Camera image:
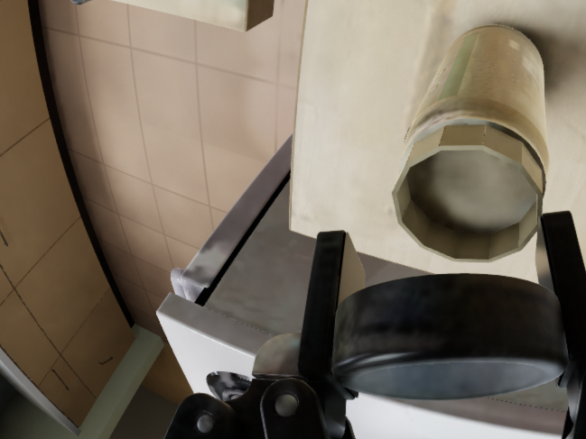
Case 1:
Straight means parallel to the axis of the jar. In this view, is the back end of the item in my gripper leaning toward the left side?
No

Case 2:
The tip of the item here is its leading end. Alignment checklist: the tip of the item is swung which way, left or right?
left

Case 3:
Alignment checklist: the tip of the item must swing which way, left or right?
right

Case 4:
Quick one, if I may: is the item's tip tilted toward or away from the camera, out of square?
Toward
